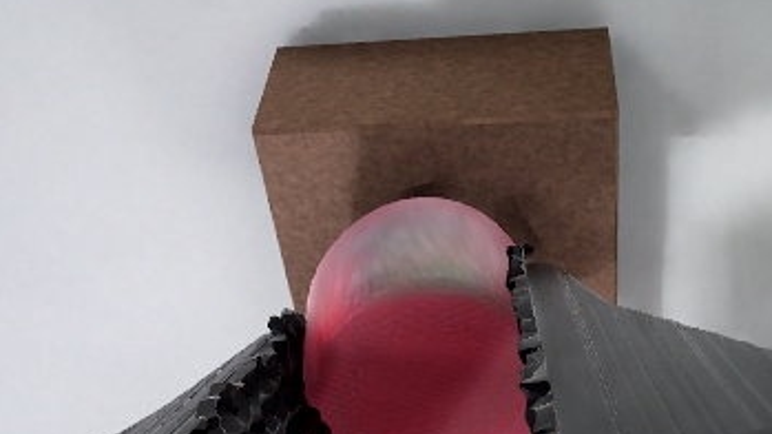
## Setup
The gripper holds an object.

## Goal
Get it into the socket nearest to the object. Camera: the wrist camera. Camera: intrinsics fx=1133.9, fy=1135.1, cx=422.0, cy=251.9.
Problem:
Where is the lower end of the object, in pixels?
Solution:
(419, 309)
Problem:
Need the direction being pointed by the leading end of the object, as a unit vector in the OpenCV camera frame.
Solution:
[-0.07, -0.65, 0.75]
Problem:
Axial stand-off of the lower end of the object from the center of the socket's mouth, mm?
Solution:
14.3 mm
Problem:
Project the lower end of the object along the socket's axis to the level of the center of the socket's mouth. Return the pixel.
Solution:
(426, 235)
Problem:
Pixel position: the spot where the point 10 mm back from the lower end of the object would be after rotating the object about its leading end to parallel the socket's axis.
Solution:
(414, 367)
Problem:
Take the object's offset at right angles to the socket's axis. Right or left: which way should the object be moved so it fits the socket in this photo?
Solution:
right
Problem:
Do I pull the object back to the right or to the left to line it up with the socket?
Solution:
right
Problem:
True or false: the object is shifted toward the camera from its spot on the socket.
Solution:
True
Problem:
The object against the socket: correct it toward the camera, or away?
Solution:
away
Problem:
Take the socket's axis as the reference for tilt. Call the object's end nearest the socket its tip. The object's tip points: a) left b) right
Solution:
a
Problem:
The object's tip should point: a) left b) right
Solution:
b
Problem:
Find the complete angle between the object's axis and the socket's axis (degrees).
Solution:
8°
